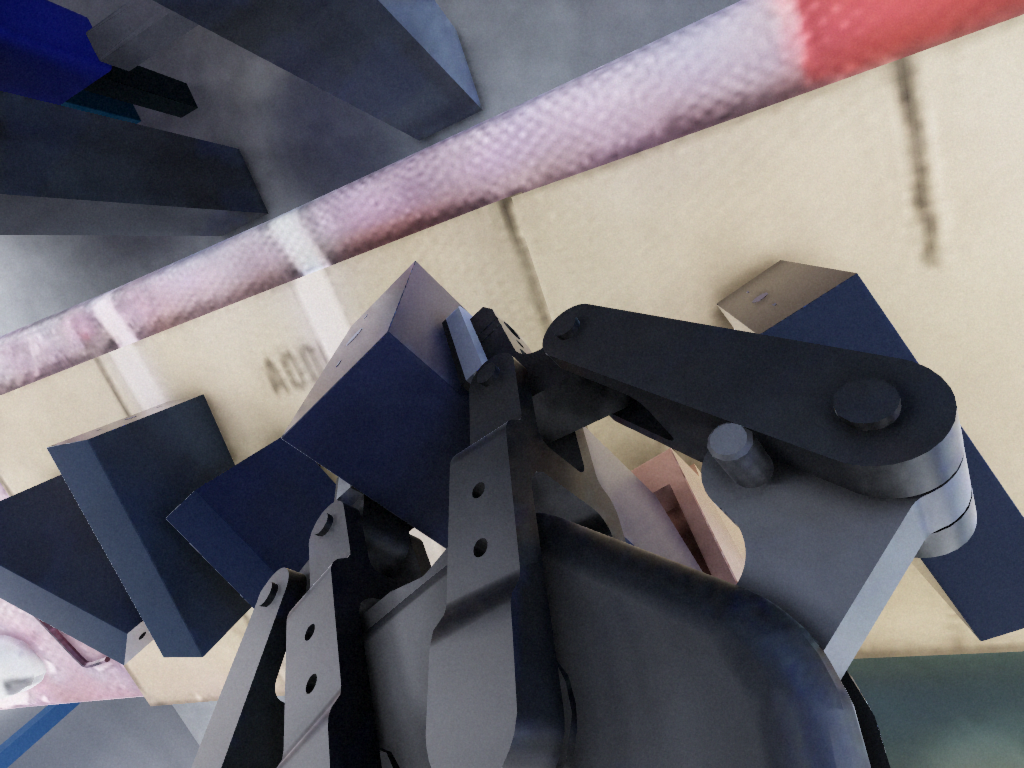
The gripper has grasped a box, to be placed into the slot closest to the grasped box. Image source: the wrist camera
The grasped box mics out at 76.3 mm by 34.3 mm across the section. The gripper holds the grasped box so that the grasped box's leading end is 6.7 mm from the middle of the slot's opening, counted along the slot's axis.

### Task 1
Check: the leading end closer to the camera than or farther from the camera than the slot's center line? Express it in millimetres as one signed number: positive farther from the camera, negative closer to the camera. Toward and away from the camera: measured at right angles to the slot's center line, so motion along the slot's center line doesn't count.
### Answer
-2
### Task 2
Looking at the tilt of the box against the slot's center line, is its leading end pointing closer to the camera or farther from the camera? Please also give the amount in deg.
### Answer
7° closer
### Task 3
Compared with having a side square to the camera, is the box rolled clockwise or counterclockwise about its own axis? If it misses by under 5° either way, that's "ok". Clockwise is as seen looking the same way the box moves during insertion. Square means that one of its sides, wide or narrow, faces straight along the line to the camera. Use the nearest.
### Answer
clockwise
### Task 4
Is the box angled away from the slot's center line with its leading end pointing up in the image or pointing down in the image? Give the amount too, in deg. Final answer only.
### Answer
4° down
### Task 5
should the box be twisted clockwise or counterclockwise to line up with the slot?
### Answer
clockwise
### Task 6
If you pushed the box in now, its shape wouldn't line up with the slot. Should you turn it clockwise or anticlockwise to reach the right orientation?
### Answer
Turn it clockwise.
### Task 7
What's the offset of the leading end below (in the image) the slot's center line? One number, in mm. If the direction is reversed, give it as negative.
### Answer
0
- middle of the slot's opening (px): (663, 580)
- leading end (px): (659, 579)
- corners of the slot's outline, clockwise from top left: (602, 520), (669, 483), (755, 672), (655, 707)
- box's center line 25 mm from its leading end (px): (625, 550)
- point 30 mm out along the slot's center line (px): (626, 555)
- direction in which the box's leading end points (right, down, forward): [0.67, 0.63, 0.39]
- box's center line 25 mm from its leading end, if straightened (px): (628, 557)
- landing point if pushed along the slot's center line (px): (667, 584)
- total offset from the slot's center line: 2 mm
